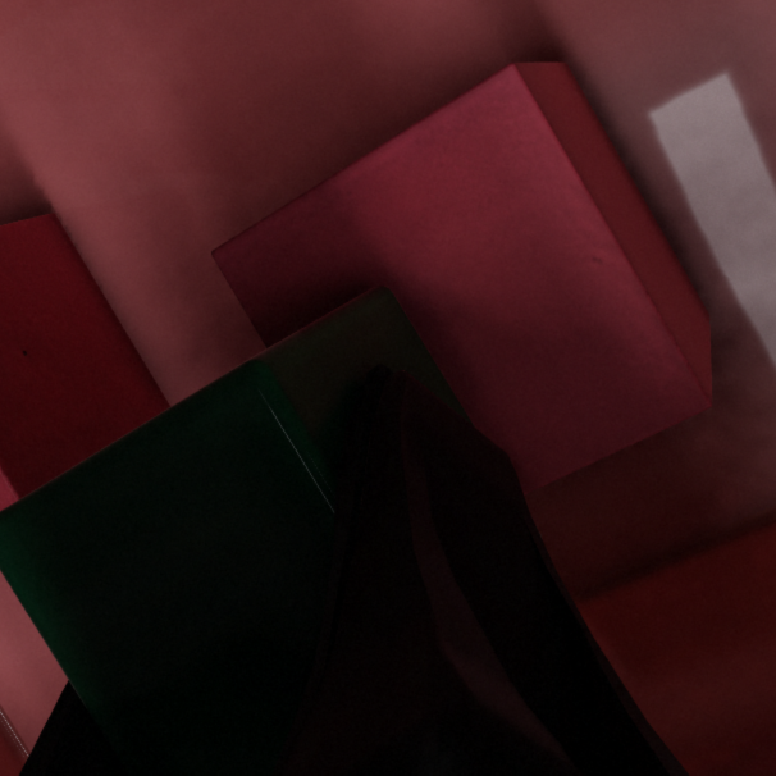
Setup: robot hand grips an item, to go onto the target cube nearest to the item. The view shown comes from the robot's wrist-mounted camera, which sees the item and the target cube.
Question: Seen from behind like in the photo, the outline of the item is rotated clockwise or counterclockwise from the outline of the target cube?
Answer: counterclockwise

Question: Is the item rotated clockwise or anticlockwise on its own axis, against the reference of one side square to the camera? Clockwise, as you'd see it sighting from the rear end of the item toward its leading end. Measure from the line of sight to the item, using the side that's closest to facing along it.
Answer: Clockwise

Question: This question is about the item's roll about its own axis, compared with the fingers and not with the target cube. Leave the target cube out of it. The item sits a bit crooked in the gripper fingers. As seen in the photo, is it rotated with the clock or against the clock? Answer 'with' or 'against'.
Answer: with

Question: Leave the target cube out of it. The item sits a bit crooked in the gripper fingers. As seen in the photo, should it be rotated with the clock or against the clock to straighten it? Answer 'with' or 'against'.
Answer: against

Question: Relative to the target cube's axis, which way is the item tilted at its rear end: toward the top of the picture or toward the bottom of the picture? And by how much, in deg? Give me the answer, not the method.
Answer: Up, 1 degree

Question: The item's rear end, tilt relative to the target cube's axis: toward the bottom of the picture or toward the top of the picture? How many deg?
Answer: Up, 1 degree

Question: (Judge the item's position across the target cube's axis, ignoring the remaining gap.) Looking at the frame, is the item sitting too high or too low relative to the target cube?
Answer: Too low

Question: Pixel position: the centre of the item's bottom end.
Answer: (347, 475)

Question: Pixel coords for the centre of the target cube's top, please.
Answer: (447, 326)

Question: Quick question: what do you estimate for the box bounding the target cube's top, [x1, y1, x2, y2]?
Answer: [204, 58, 715, 562]

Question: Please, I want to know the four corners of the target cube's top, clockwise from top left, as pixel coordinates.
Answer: (204, 251), (514, 58), (715, 409), (389, 562)

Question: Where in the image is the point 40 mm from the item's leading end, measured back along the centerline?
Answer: (239, 586)

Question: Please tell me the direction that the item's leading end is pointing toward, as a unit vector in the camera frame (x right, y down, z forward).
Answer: [0.28, -0.19, 0.94]

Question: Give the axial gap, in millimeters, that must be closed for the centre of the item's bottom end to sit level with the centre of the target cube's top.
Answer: 3.0 mm

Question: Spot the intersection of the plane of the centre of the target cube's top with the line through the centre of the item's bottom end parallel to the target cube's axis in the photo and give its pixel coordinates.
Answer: (353, 468)

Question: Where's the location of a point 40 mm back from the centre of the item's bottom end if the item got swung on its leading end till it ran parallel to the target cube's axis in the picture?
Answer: (247, 590)

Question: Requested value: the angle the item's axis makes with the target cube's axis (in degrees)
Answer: 2 degrees
